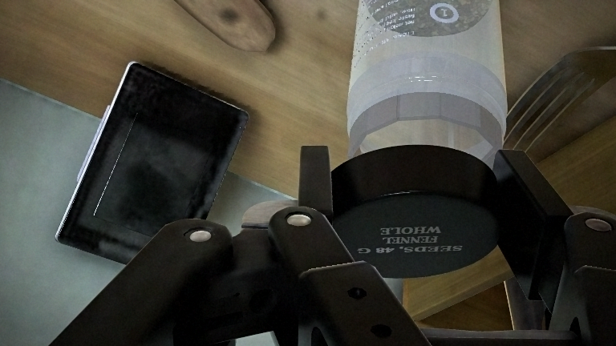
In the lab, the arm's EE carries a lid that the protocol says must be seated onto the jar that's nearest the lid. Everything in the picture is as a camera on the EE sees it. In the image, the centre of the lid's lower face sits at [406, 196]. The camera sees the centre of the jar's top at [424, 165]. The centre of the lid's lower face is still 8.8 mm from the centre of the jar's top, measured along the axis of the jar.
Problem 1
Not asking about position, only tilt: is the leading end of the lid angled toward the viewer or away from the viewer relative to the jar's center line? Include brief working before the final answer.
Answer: If it were straight, the lid would be seen about 56° from end-on
It's seen about 59° from end-on
Its back end leans 59 - 56 = 3° away from the viewer, so its leading end points toward the viewer
Answer: toward

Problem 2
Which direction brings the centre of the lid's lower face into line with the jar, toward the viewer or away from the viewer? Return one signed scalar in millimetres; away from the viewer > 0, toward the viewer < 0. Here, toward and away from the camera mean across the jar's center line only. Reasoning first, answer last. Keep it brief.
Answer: Leading end at [406, 196], jar at [424, 165]
Gap along the axis ≈ 8.8 mm
Pushed straight on, it lands at [407, 170]
Its miss has a component of 5.3 px away from the viewer
Scale that way ≈ 2.18 px/mm
Offset = 5.3 / 2.18 = 2.4 mm
Answer: -2.4

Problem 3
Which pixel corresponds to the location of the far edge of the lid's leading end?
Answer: [405, 238]

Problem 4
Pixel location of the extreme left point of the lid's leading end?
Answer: [317, 201]

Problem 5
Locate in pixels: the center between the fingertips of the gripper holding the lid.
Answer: [406, 177]

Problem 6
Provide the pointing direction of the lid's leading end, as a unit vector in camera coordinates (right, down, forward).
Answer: [0.01, -0.83, 0.55]

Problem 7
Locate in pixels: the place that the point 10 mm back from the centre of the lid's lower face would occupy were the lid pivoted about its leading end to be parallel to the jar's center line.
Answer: [404, 228]

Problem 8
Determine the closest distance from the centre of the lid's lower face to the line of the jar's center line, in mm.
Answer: 5.2
